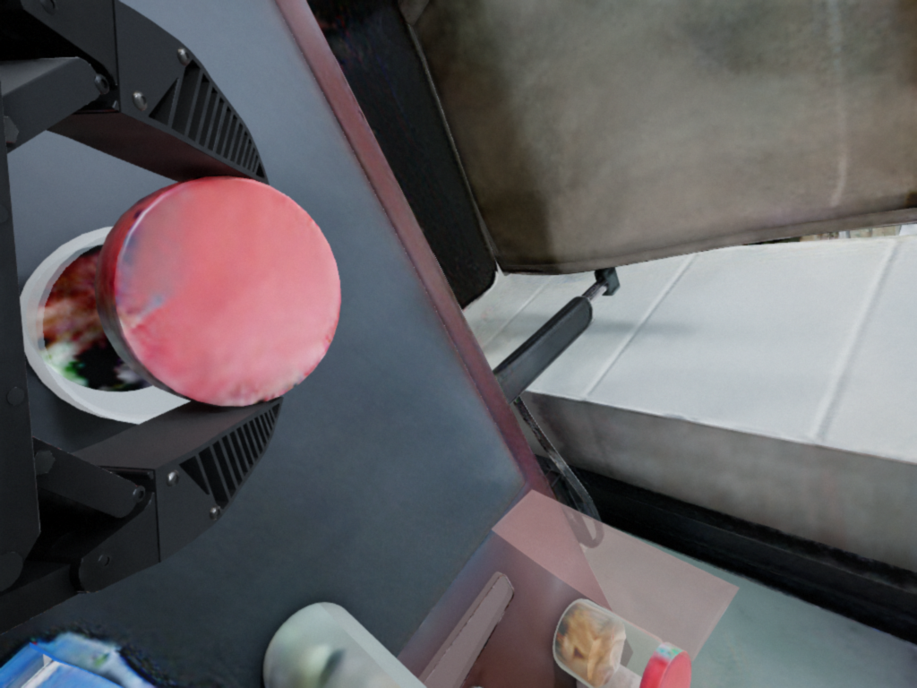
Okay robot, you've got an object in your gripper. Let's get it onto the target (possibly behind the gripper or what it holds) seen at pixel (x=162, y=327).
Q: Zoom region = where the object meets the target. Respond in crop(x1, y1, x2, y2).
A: crop(0, 0, 560, 560)
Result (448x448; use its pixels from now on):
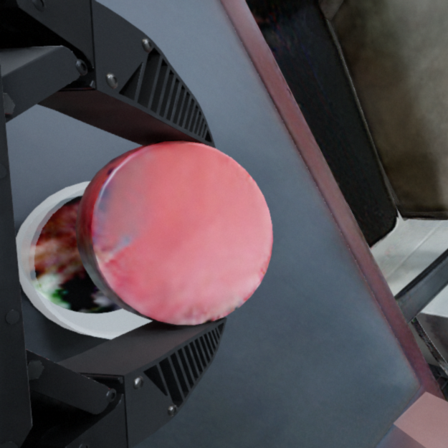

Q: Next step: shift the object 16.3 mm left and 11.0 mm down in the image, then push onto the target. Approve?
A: Not yet. Tilt the object's back end 8° left, pivoting on its leading end. Then make that move, and slide it straight on.

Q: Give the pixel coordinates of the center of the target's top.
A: (130, 262)

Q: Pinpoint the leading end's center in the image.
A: (179, 235)

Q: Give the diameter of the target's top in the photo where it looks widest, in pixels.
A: 180

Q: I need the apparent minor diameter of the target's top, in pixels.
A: 155

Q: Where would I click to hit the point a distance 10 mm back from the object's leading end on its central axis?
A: (191, 235)

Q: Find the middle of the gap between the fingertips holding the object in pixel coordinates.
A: (204, 234)

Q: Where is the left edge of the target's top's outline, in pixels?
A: (27, 266)

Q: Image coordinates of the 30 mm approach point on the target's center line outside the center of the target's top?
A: (149, 266)

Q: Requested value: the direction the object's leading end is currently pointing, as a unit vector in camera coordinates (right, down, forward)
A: [-0.76, -0.07, 0.65]

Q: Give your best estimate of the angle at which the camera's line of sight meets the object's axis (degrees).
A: 24

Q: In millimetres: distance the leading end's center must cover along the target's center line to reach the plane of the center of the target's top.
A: Unclear from nearly end-on: about 2 to 22 mm. A look from the side would settle it.

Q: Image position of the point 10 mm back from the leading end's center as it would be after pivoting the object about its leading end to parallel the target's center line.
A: (187, 235)

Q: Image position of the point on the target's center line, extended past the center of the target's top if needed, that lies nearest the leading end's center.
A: (135, 263)

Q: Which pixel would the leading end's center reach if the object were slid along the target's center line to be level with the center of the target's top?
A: (172, 235)

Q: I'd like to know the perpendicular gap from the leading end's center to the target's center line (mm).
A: 19.7
